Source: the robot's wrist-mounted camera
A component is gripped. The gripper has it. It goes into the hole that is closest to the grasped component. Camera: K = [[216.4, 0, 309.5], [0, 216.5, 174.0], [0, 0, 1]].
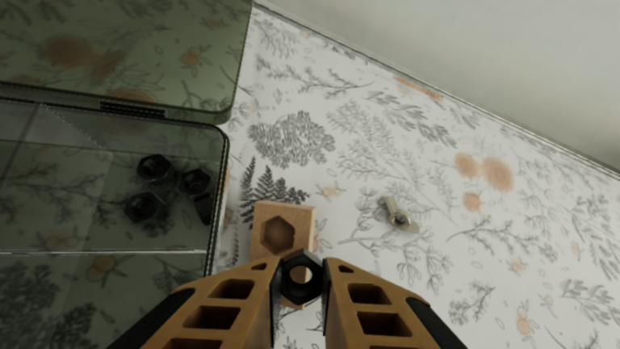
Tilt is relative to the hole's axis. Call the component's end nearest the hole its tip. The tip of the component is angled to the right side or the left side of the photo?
It is angled to the left side.
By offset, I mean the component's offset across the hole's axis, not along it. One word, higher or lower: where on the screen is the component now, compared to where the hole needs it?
lower
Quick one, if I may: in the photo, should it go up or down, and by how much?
Up, 8.7 mm
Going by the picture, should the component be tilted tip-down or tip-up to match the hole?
tip-up
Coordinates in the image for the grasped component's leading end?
(301, 270)
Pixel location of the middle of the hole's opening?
(276, 235)
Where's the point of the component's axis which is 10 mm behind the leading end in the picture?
(300, 279)
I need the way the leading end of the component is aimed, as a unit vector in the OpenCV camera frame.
[-0.01, 0.09, 1.00]
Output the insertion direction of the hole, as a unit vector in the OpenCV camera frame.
[0.19, 0.01, 0.98]
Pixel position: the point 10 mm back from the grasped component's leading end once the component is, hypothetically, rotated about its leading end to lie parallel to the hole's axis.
(295, 281)
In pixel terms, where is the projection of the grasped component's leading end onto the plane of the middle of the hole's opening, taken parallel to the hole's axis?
(310, 253)
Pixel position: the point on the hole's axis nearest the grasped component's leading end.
(260, 247)
